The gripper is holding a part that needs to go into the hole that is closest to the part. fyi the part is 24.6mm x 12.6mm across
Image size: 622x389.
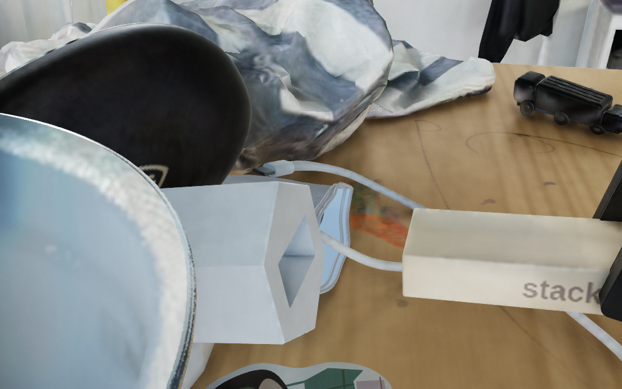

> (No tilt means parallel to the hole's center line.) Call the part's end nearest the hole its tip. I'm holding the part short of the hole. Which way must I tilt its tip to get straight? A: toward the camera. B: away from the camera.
B
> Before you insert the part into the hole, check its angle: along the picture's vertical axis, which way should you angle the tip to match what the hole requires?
Down
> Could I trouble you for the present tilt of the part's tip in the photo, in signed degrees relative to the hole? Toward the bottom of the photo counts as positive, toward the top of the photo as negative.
-5.8°
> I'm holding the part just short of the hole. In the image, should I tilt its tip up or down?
Down
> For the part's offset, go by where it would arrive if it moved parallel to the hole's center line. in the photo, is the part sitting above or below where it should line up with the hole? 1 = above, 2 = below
1
